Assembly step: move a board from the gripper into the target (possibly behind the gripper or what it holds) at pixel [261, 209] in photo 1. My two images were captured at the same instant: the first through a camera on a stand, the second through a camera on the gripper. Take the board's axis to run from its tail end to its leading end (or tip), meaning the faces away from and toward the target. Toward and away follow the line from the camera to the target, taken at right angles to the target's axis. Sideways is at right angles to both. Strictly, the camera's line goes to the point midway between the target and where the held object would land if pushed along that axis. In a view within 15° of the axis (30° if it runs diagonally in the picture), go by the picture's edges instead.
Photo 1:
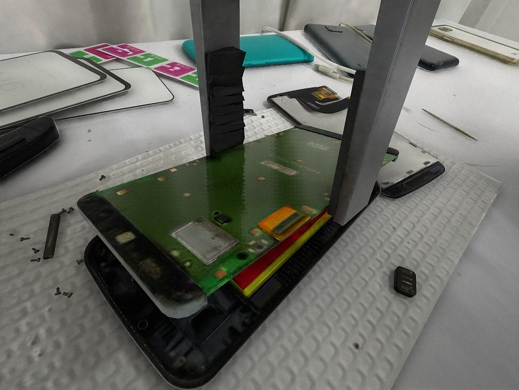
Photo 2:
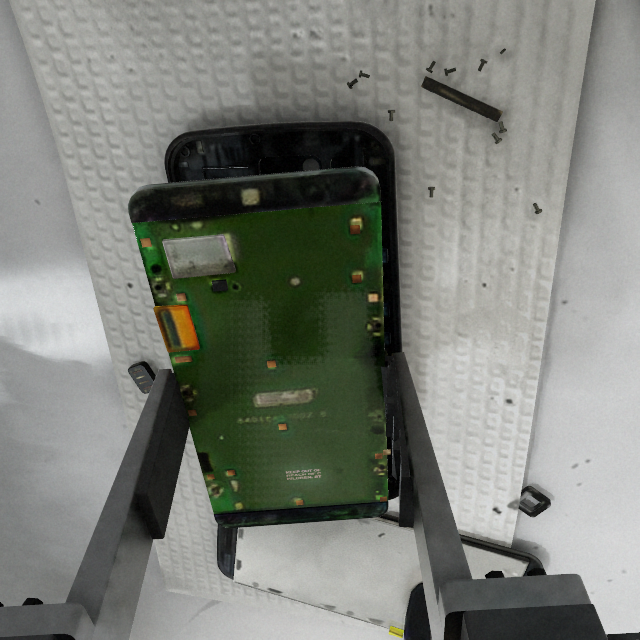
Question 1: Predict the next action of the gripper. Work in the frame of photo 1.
Tilt the board's tail end 8° right and 14° toward the camera, pivoting on its leading end. Shift the board 1.4 mm left and 2.5 mm toward the camera. Then guide it straight in.
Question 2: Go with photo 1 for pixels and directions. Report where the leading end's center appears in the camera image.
(270, 177)
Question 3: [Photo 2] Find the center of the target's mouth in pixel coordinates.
(296, 340)
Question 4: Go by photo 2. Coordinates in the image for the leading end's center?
(282, 378)
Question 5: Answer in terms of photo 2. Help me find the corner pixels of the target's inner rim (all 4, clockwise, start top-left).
(160, 135), (388, 122), (404, 503), (235, 486)
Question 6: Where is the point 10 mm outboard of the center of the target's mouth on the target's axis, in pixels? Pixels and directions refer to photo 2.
(288, 356)
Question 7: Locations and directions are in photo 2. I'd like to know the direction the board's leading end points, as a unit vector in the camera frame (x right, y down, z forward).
[-0.03, -0.57, 0.82]
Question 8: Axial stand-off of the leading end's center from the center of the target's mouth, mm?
18.7 mm
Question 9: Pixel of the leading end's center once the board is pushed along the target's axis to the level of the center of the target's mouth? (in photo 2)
(298, 347)
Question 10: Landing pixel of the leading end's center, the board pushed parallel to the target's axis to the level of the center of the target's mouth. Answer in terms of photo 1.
(264, 206)
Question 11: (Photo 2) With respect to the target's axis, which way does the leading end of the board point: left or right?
left
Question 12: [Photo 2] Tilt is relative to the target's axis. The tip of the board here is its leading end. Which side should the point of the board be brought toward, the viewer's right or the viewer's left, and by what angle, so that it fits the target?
The viewer's right, 16°
